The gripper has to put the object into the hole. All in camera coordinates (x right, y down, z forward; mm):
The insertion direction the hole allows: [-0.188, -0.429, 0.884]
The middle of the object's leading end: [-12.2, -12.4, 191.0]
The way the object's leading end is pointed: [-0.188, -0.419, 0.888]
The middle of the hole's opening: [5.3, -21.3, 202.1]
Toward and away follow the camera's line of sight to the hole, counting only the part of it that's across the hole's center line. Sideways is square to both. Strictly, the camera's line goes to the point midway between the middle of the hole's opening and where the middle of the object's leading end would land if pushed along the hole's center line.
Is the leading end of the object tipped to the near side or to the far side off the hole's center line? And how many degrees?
far side, 0.6°
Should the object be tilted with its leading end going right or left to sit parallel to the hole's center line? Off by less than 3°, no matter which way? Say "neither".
neither
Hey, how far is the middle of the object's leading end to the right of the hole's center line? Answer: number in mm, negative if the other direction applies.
-19.3
